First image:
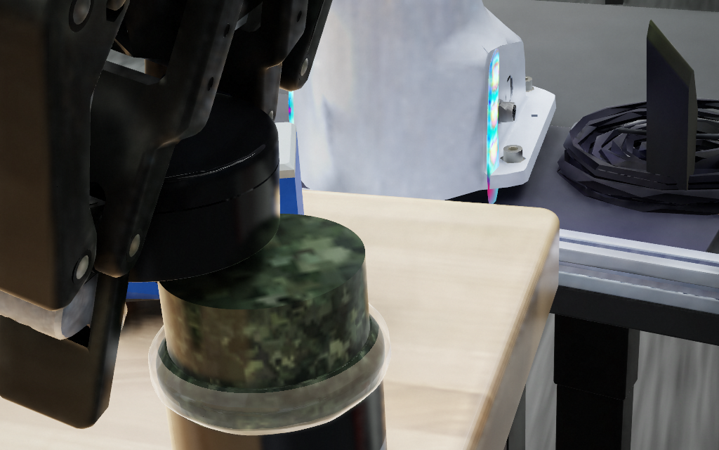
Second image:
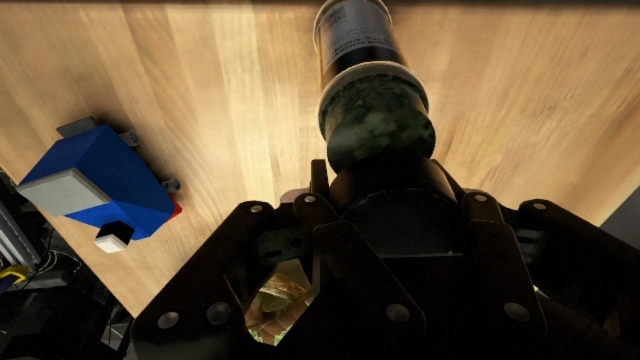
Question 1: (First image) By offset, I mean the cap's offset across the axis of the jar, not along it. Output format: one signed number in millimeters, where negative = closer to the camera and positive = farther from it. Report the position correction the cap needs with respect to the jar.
-6
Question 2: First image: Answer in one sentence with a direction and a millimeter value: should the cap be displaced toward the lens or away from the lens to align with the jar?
It should be displaced 6 mm toward the lens.
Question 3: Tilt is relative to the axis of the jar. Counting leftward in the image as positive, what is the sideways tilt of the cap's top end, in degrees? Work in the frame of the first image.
-4°
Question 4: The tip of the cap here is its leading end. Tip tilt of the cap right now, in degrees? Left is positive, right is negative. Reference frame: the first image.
+4°
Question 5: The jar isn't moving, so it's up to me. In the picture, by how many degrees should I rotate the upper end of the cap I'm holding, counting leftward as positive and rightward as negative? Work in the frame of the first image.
4°
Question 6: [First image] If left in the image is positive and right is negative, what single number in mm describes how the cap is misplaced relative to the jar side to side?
+20 mm
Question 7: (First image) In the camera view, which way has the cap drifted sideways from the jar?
To the left
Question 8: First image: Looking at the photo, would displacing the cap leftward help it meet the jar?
No
